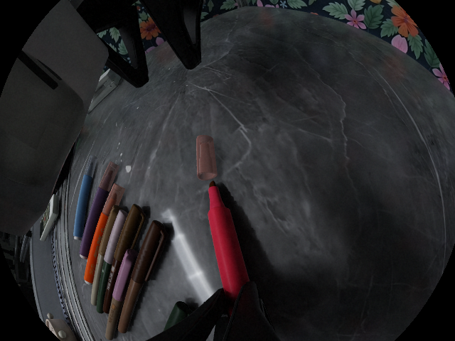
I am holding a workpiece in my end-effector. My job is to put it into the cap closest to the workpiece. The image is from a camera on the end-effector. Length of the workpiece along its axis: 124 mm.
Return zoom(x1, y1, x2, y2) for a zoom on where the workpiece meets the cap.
zoom(170, 140, 270, 240)
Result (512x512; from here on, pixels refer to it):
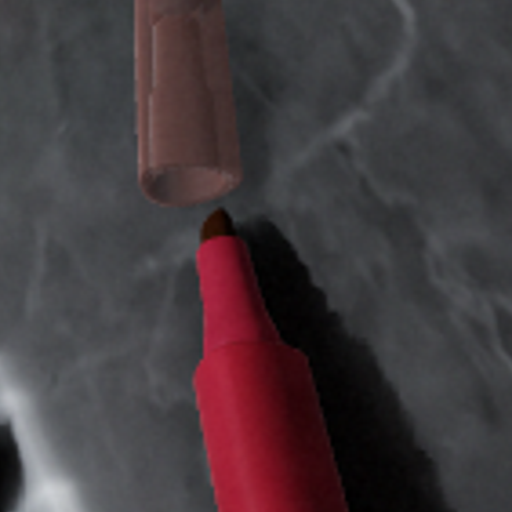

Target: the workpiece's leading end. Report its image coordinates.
(215, 209)

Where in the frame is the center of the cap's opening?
(187, 185)

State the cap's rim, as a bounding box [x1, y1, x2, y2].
[152, 169, 223, 200]

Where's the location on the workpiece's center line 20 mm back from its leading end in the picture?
(240, 325)

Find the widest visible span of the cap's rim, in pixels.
71

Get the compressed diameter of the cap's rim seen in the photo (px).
31

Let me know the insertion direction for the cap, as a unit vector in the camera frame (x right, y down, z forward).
[-0.13, -0.88, 0.45]

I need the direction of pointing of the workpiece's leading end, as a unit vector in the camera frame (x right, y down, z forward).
[-0.22, -0.74, 0.64]

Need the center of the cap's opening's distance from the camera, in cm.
12.6 cm

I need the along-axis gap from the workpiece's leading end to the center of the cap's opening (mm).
4.2

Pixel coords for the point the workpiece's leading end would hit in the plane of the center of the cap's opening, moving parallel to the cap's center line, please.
(213, 184)

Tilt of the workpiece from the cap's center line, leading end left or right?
left

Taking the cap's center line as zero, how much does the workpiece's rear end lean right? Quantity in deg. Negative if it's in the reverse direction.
5

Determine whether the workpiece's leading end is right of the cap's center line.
yes

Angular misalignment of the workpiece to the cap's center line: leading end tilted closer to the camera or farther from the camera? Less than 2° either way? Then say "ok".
farther
